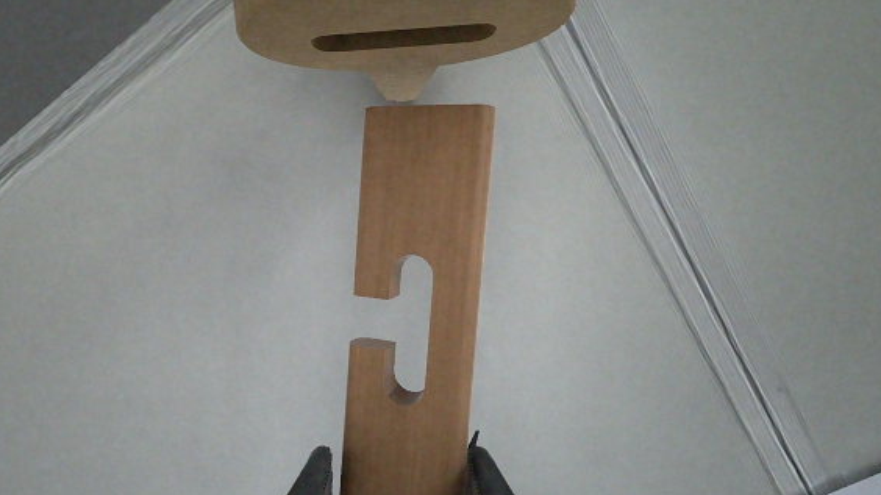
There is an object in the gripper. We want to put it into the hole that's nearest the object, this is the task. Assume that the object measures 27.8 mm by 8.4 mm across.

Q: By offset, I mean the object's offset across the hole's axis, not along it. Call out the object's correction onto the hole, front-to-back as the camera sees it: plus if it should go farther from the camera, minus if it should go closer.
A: -18.1 mm
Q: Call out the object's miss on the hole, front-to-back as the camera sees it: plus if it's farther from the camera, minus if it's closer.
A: +18.1 mm
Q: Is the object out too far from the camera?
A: Yes
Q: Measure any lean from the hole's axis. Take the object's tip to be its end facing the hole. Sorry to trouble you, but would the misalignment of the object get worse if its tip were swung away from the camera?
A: Yes
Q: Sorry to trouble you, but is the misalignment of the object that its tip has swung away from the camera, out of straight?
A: Yes
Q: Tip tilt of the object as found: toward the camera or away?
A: As found, the tip is tilted 10° away from the camera.
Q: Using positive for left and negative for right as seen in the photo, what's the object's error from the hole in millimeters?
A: -4.2 mm
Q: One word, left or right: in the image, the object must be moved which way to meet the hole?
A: left
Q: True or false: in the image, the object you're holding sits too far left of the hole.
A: False
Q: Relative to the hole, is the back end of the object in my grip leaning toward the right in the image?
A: No
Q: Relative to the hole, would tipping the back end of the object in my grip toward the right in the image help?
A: Yes
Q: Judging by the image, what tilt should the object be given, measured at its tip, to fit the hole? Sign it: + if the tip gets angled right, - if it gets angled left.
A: -7°
